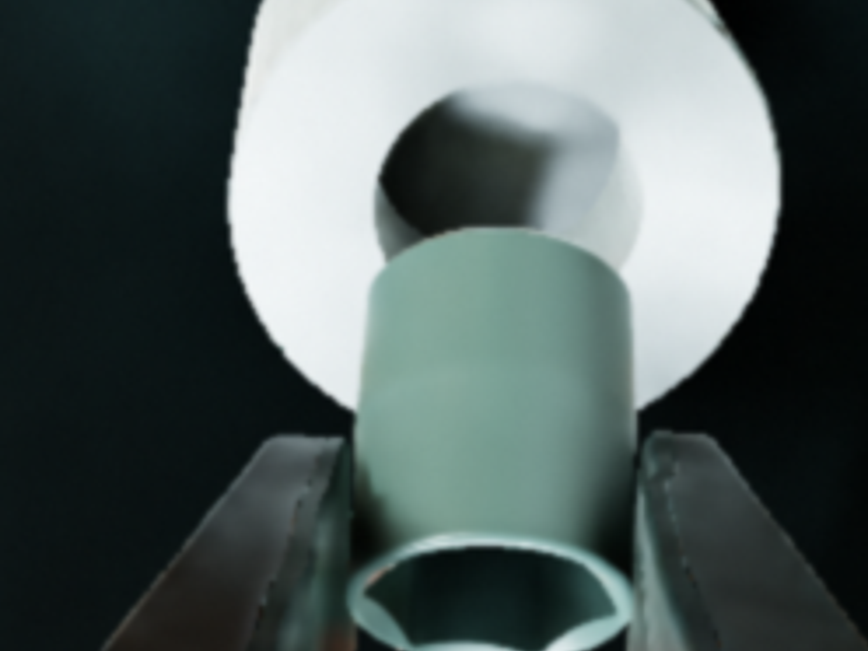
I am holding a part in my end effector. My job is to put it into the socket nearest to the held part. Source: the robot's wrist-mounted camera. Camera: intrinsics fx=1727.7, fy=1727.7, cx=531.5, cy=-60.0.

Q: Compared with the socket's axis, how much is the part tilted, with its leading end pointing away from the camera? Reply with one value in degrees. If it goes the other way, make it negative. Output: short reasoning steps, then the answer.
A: If it were straight, the part would be seen about 28° from end-on
It's seen about 57° from end-on
Its back end leans 57 - 28 = 29° away from the camera, so its leading end points toward the camera
Answer: -29

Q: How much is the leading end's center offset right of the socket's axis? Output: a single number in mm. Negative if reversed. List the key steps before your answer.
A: Leading end at (499, 299), socket at (509, 206)
Gap along the axis ≈ 11.6 mm
Pushed straight in, it lands at (485, 217)
Its miss has a component of 26.4 px left
Scale that way ≈ 14.89 px/mm
Offset = 26.4 / 14.89 = 1.8 mm
Answer: -1.8
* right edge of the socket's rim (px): (643, 179)
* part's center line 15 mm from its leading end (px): (492, 534)
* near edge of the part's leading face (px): (470, 223)
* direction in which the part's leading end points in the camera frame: [0.01, -0.71, 0.70]
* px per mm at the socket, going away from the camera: 13.6
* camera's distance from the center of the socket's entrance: 11.8 cm
